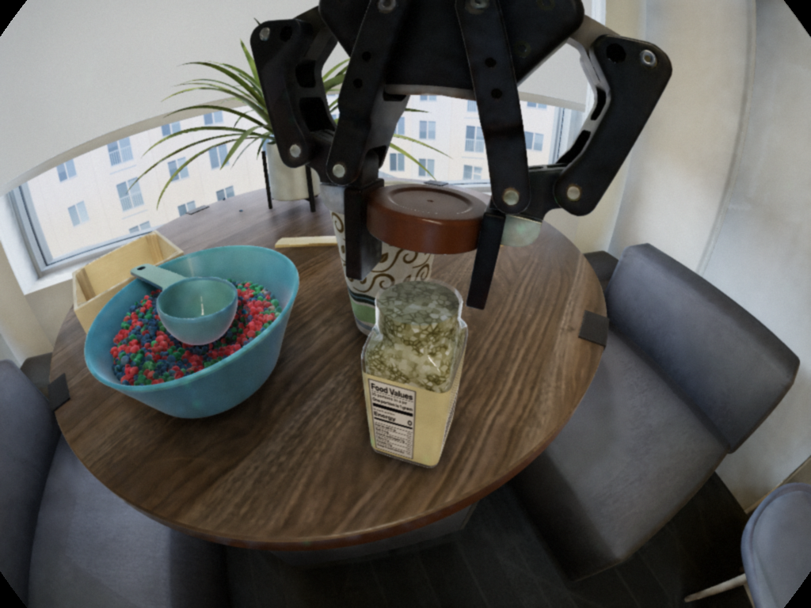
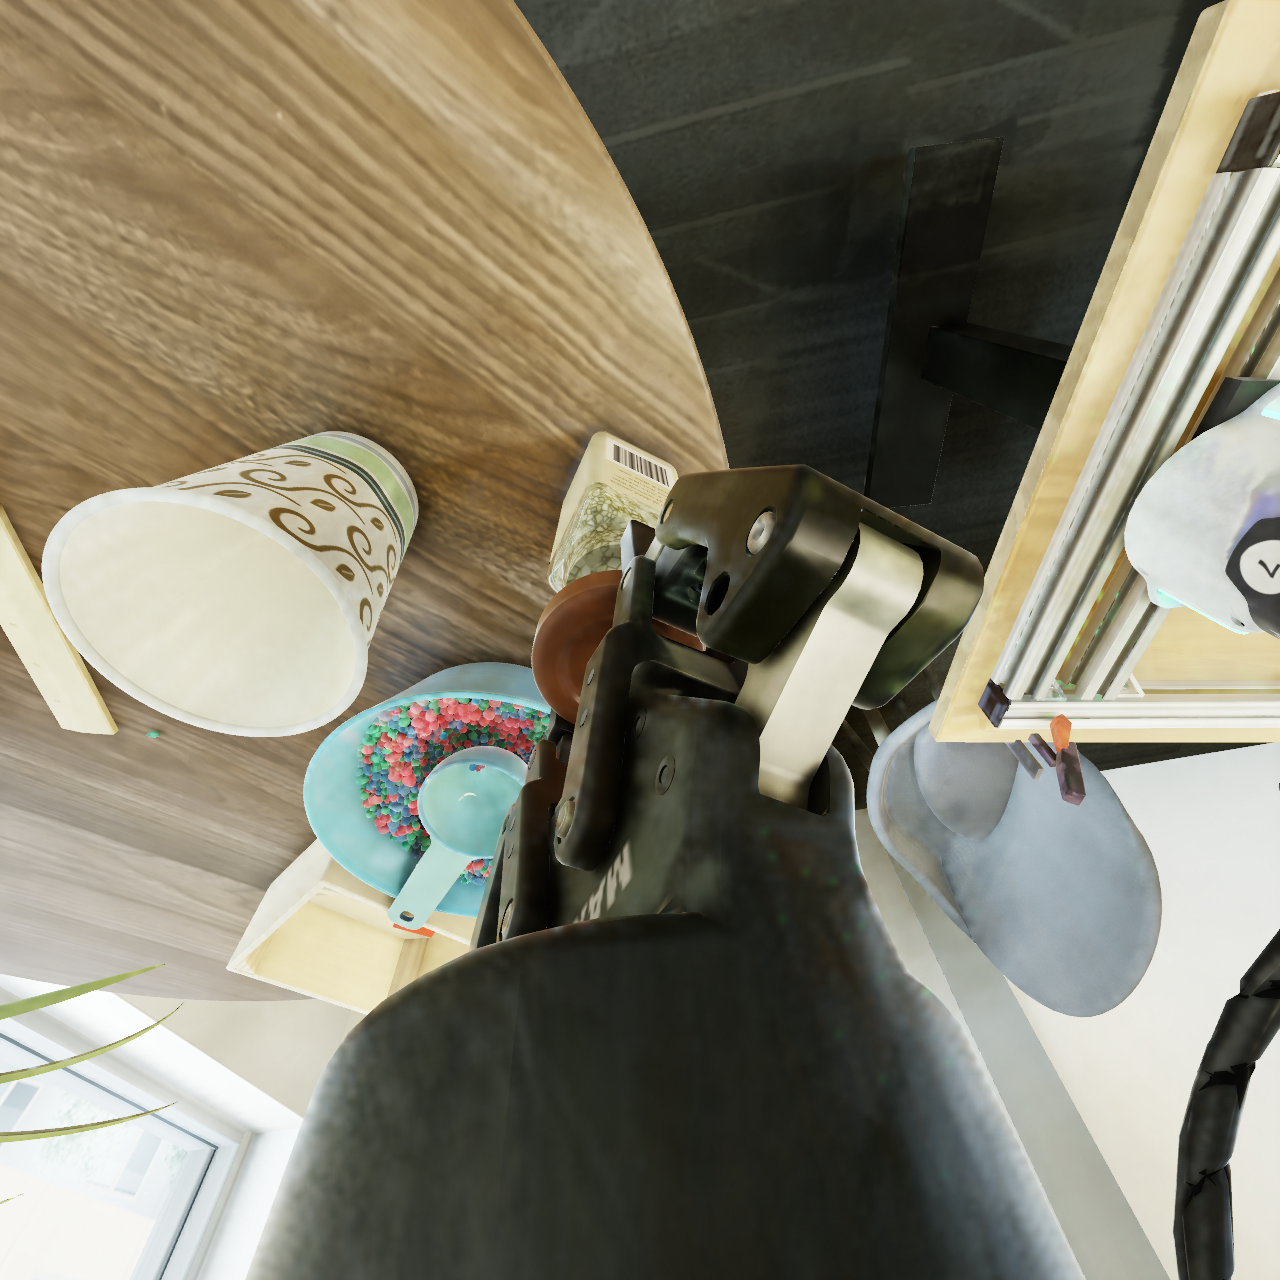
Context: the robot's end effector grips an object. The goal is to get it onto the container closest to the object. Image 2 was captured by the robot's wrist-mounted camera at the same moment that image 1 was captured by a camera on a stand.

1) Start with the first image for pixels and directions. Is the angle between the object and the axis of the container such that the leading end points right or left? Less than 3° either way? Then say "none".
Left
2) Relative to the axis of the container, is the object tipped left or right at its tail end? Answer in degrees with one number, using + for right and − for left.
5
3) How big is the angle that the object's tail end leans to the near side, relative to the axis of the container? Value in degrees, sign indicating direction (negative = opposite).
1
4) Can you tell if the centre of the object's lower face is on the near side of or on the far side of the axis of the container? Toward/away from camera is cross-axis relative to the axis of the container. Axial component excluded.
Far side
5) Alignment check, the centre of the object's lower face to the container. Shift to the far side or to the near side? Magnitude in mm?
Near side, 0.7 mm
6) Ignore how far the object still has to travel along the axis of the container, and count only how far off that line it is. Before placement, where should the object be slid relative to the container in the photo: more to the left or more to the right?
It should be slid more to the left.
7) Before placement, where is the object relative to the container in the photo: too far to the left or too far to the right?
It's too far to the right.
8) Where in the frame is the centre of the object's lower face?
(426, 228)
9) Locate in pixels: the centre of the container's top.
(419, 298)
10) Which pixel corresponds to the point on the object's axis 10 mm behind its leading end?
(429, 203)
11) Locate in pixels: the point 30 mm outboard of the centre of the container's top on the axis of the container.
(421, 231)
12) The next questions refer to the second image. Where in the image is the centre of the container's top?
(618, 595)
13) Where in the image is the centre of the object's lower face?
(617, 645)
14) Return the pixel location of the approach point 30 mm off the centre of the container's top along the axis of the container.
(618, 649)
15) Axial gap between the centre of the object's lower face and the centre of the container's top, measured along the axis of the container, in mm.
31.1 mm
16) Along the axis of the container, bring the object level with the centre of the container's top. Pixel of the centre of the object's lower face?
(617, 589)
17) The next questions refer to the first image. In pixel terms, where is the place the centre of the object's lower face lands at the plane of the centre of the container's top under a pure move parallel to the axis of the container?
(424, 297)
